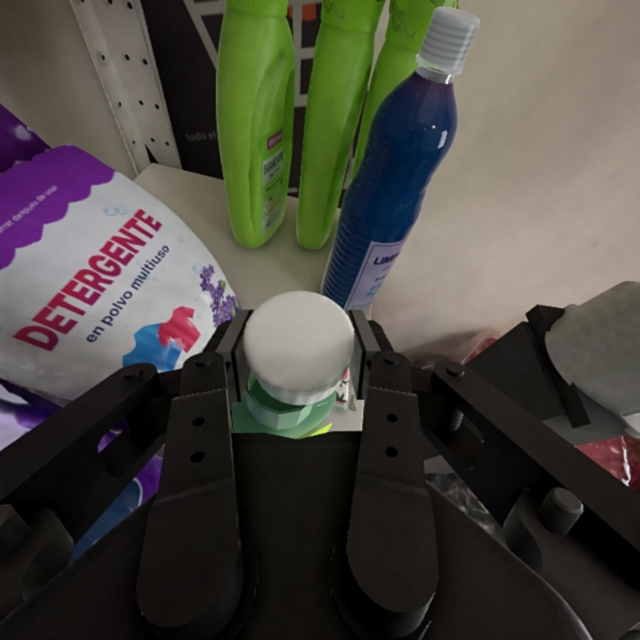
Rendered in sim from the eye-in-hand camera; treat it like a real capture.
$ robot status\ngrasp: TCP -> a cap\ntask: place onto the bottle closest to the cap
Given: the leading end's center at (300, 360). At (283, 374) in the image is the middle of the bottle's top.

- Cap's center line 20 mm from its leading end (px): (300, 347)
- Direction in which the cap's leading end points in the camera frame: [-0.06, 0.40, 0.92]
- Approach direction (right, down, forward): [-0.15, 0.55, 0.82]
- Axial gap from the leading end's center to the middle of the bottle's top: 6 mm
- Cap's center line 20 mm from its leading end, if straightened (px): (305, 339)
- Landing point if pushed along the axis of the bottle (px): (299, 366)
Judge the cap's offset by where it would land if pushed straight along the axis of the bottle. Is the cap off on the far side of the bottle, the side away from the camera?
Yes
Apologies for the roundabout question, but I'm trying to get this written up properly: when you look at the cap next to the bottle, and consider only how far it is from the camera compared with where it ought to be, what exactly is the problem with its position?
It's too far from the camera
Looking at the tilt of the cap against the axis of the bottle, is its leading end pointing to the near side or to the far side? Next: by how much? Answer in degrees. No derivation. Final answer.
11 degrees to the far side
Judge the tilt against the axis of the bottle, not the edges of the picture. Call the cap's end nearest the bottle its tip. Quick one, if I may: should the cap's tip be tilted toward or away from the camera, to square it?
Toward
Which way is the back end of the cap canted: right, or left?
It's canted left.
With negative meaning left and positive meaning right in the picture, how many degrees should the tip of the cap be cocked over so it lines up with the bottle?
-4°
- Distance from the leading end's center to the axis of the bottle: 9 mm
